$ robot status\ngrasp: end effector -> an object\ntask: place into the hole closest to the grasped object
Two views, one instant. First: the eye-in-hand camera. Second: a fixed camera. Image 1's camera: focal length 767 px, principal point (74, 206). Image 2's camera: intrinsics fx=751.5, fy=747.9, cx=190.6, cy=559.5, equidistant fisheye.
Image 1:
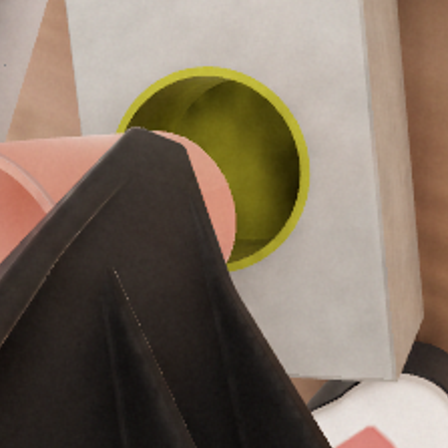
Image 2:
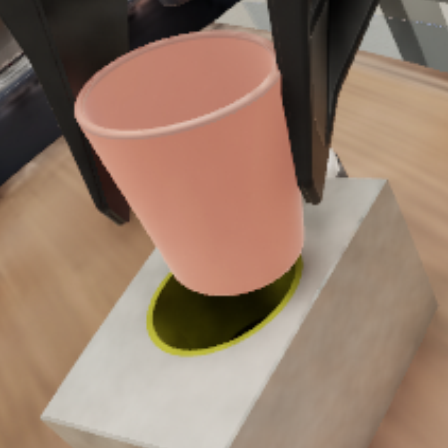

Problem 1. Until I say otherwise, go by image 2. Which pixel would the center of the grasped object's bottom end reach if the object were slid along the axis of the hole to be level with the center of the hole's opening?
(250, 271)

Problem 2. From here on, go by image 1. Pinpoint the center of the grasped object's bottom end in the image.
(170, 209)

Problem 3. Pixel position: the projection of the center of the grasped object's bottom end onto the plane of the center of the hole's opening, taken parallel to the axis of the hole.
(182, 205)

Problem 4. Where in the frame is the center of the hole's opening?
(203, 172)

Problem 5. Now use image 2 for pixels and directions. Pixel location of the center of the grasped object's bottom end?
(238, 252)

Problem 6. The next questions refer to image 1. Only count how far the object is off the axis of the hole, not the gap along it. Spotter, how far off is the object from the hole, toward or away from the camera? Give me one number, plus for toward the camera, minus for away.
-6.7 mm

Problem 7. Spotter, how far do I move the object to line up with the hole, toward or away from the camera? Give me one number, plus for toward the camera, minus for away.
+6.7 mm

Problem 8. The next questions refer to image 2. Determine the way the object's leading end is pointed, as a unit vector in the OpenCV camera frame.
[0.27, 0.41, 0.87]

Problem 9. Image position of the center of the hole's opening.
(221, 288)

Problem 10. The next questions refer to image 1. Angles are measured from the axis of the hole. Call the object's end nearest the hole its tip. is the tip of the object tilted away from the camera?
no

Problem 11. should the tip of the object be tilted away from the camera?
yes

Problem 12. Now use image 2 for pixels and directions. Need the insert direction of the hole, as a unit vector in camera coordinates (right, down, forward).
[0.49, 0.42, 0.77]

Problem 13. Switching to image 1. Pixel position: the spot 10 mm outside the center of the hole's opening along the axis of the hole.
(185, 177)

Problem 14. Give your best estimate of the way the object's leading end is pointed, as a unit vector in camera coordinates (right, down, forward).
[0.66, -0.23, 0.72]

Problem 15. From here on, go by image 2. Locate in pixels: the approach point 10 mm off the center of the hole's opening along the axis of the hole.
(202, 261)

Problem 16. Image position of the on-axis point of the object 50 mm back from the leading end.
(179, 81)
